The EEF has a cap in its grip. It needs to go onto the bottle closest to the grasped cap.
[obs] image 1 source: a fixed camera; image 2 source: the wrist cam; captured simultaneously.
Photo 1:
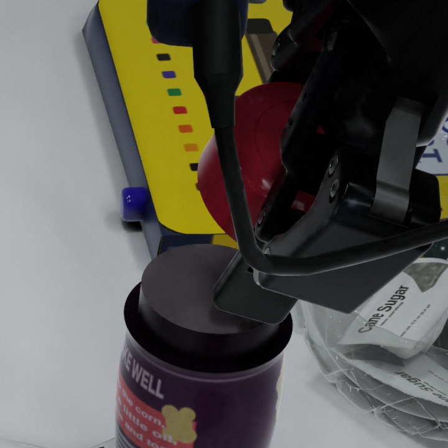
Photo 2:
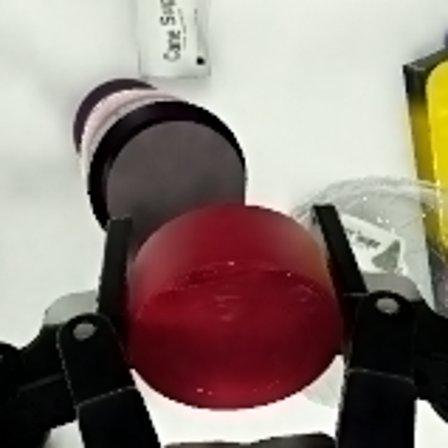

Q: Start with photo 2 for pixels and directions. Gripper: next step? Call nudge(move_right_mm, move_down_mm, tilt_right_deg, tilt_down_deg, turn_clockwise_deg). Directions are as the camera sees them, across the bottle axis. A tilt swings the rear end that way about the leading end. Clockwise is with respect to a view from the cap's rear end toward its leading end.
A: nudge(-4.9, -14.7, 12, -17, 0)
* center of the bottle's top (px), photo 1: (212, 287)
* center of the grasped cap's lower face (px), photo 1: (277, 194)
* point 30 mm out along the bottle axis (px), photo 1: (223, 206)
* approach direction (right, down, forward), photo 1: [-0.07, 0.75, 0.66]
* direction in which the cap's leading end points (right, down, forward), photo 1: [-0.32, 0.53, 0.79]
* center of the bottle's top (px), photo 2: (178, 195)
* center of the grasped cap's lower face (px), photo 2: (228, 284)
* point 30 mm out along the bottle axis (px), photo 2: (205, 227)
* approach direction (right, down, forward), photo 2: [-0.27, -0.41, 0.87]
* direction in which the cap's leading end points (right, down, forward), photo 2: [-0.06, -0.67, 0.74]
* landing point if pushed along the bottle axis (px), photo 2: (195, 240)
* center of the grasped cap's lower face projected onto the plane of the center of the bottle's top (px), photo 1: (263, 285)

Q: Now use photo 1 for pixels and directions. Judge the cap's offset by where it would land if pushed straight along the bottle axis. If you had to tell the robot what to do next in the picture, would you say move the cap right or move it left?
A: I'd say move it left.
